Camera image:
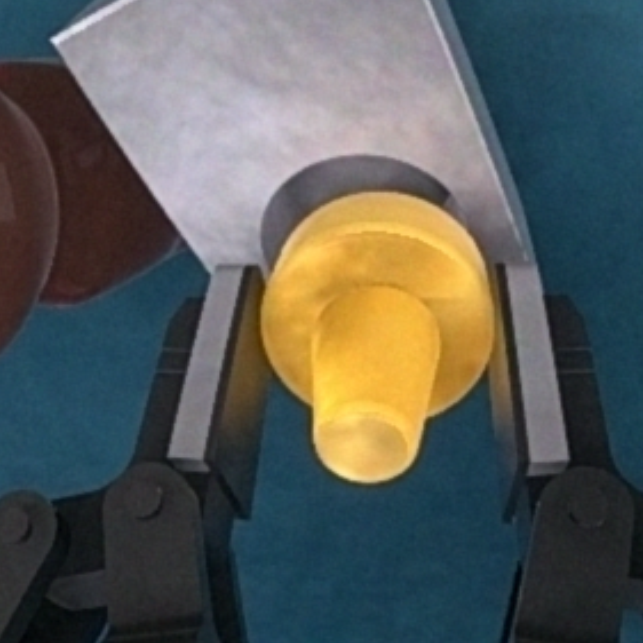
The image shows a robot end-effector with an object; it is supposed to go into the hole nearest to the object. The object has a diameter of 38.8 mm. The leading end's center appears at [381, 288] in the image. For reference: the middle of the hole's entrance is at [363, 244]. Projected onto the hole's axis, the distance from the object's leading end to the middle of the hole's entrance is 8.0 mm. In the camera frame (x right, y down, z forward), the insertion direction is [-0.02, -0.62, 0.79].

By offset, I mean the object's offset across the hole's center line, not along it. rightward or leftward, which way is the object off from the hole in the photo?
rightward
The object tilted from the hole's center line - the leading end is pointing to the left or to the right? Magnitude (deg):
right, 2.5°
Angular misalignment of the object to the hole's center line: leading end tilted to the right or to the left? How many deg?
right, 2.5°
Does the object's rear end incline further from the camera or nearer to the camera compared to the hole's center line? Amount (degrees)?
nearer, 15.0°
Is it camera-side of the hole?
No.
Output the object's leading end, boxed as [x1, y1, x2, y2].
[278, 189, 486, 375]
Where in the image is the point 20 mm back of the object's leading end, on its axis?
[375, 346]
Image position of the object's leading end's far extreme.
[376, 374]
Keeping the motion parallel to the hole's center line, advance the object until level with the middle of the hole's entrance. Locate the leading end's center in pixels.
[382, 260]
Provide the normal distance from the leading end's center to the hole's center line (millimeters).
5.3 mm
